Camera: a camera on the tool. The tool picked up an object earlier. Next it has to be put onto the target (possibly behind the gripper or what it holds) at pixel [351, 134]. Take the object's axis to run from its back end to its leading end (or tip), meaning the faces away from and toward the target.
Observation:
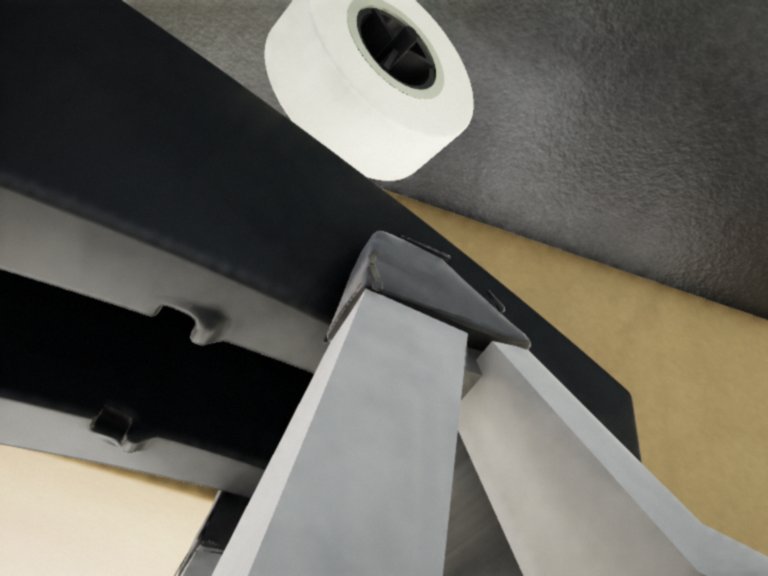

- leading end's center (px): [296, 258]
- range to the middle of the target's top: 16.1 cm
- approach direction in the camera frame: [0.17, -0.74, 0.65]

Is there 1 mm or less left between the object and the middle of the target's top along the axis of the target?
no
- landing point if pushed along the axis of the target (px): [332, 158]

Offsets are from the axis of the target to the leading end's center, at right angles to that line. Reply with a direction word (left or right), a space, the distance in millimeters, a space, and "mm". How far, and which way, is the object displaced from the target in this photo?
left 2.3 mm

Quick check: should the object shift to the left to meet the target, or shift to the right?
It should shift to the right.

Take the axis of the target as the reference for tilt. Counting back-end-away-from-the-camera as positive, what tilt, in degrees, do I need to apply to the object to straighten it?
13 degrees

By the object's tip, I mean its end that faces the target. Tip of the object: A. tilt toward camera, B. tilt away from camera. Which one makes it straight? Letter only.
A

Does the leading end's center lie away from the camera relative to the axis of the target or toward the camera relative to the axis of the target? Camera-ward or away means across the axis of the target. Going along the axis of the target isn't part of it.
away

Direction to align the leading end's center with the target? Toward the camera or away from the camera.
toward
